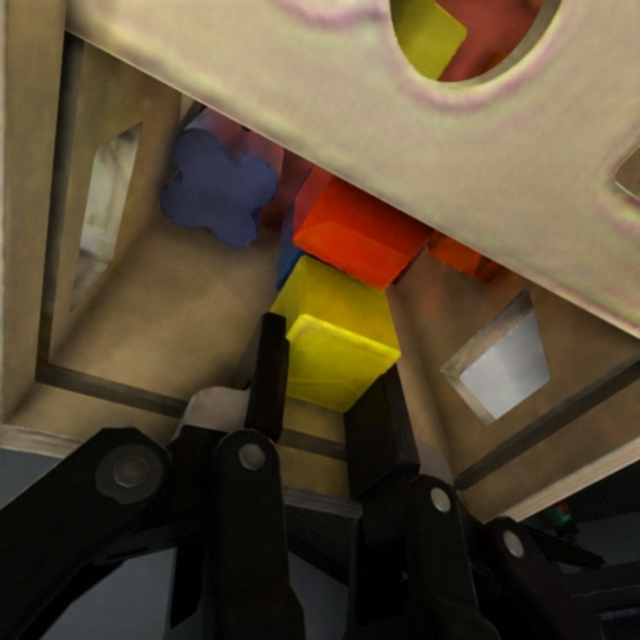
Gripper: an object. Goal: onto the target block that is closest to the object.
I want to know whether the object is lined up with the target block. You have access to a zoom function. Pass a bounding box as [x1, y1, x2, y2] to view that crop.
[200, 140, 480, 420]
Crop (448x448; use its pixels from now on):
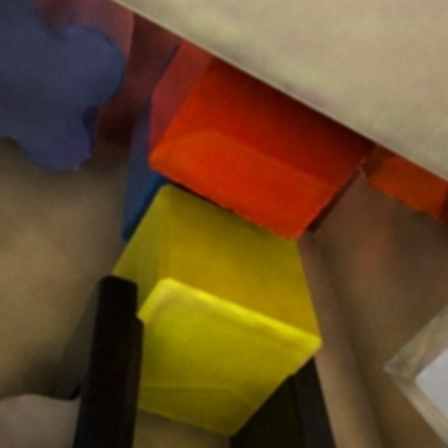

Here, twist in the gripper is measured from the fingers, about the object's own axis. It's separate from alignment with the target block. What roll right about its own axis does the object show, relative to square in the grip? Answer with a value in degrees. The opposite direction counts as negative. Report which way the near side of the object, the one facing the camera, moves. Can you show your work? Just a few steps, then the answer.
Across its leading end, its midline runs from (129, 238) to (259, 292)
Square in the fingers, that would run from (129, 239) to (260, 291)
So it's rolled about 0°
Final answer: 0

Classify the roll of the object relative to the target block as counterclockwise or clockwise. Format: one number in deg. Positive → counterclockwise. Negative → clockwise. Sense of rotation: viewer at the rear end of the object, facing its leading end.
1

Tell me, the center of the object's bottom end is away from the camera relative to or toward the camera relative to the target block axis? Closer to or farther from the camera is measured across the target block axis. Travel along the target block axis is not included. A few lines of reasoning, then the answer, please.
Leading end at (197, 266), target block at (207, 218)
Gap along the axis ≈ 14.1 mm
Pushed straight on, it lands at (195, 227)
Its miss has a component of 8.7 px away from the camera
Scale that way ≈ 3.8 px/mm
Offset = 8.7 / 3.8 = 2.3 mm
Final answer: Away

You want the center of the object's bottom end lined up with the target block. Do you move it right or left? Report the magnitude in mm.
Right, 2.8 mm

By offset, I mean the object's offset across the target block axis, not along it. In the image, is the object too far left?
Yes

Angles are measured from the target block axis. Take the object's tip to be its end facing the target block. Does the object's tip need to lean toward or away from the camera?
It needs to lean away from the camera.

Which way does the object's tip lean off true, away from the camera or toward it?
Toward

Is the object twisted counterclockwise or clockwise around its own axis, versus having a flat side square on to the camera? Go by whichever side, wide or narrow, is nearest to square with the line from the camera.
Clockwise

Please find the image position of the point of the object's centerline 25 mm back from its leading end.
(201, 358)

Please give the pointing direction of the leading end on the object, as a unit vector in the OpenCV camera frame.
[-0.02, -0.66, 0.75]
